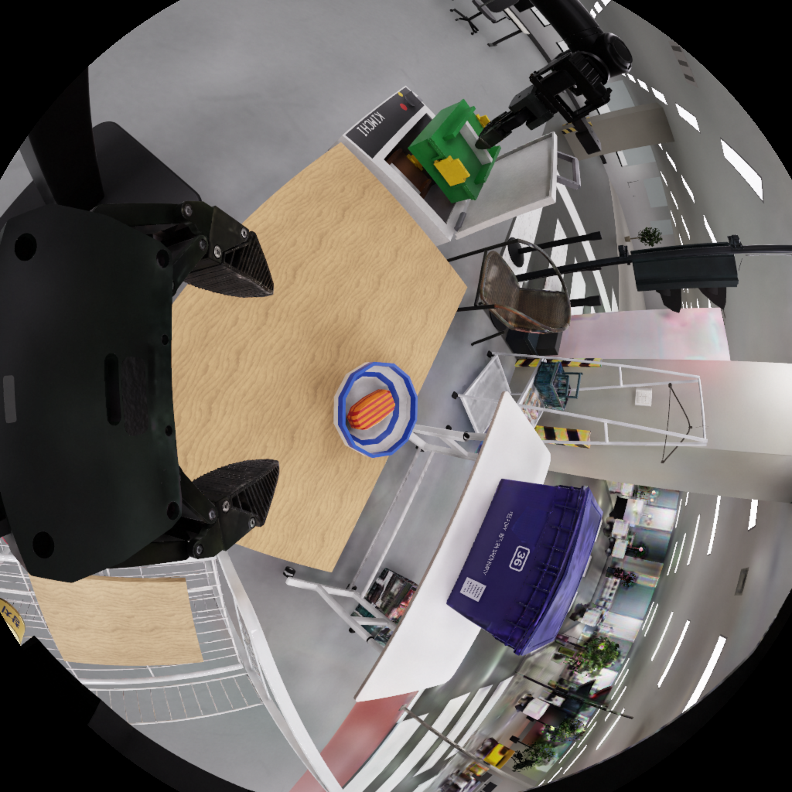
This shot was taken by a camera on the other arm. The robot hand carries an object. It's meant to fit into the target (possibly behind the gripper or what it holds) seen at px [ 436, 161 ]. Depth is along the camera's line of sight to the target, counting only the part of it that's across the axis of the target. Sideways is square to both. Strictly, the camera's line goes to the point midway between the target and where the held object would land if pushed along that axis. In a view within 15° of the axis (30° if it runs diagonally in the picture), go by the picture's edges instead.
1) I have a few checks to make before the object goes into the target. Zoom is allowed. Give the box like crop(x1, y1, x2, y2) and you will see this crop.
crop(330, 40, 540, 250)
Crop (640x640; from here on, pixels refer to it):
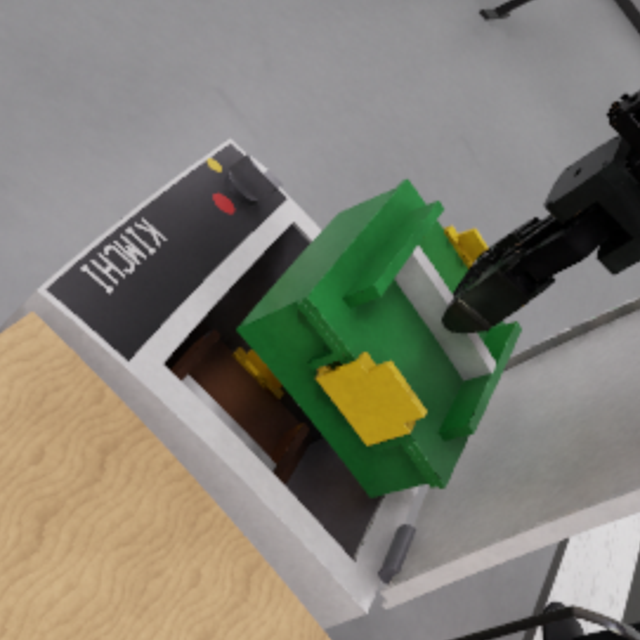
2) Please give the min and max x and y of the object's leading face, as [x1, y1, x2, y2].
[235, 213, 444, 498]
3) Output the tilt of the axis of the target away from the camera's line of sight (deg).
60°
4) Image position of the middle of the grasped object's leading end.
[354, 344]
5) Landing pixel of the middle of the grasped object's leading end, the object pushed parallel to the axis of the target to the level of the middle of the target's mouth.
[331, 357]
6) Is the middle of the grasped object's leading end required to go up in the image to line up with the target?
No
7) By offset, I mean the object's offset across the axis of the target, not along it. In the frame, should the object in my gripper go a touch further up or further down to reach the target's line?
down
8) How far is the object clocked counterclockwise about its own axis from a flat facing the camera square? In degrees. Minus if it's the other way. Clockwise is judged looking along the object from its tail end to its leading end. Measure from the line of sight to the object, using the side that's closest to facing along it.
20
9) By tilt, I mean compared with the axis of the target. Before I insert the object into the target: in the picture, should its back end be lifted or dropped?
Lifted
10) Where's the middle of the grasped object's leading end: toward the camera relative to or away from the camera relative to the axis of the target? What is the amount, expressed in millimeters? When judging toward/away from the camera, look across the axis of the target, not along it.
Hard to tell from this view: somewhere between 12.0 mm away and 26.0 mm away. I'd look again from closer, or from another side.
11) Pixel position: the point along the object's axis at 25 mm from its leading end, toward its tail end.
[383, 333]
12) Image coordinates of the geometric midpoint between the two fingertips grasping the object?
[442, 321]
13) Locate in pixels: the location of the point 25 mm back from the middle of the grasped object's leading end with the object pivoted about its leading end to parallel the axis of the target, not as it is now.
[382, 329]
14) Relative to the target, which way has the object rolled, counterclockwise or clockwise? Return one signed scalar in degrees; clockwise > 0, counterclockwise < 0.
-1
